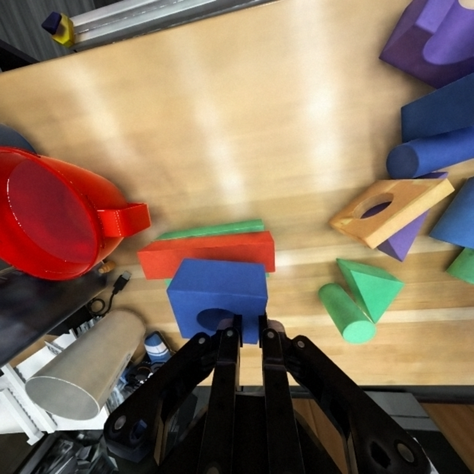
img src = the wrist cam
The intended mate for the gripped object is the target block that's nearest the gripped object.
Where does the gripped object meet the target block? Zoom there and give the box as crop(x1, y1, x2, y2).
crop(80, 170, 370, 460)
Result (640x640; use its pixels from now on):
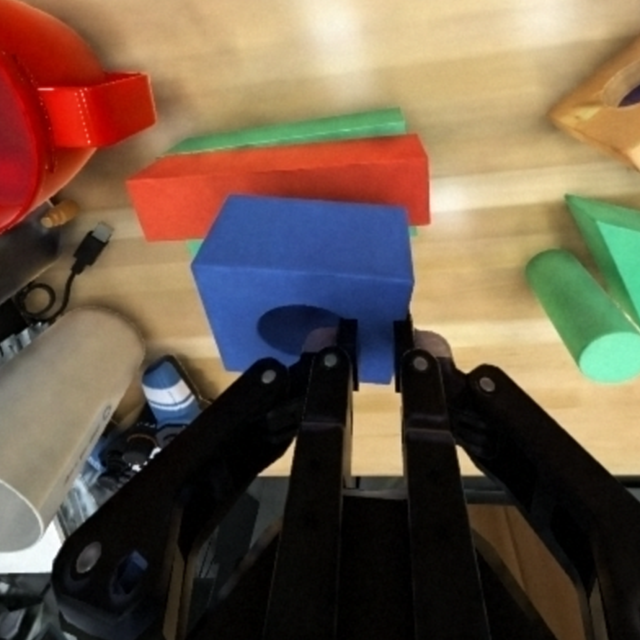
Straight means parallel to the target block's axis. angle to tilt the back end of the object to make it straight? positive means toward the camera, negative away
+13°
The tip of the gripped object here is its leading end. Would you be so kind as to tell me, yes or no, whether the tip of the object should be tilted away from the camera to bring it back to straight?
Yes
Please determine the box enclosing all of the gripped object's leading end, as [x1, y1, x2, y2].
[227, 192, 407, 308]
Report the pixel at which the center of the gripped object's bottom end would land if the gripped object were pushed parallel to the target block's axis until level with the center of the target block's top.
[320, 242]
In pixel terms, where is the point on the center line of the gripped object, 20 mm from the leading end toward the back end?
[311, 295]
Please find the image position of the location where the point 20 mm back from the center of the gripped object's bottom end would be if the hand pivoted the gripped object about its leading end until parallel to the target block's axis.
[311, 287]
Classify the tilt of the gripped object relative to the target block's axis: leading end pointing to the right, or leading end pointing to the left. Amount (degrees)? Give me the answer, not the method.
4° left
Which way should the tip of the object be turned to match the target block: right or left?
Right
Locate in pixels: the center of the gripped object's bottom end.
[317, 257]
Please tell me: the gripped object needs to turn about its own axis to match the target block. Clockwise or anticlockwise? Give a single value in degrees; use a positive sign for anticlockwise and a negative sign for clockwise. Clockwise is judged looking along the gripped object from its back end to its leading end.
10
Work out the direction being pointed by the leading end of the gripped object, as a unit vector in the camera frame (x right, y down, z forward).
[0.06, -0.55, 0.83]
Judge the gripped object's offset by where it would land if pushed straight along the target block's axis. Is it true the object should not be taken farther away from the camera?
Yes
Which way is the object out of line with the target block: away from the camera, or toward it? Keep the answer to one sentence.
It is out of line away from the camera.
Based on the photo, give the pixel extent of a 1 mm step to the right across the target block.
2.0
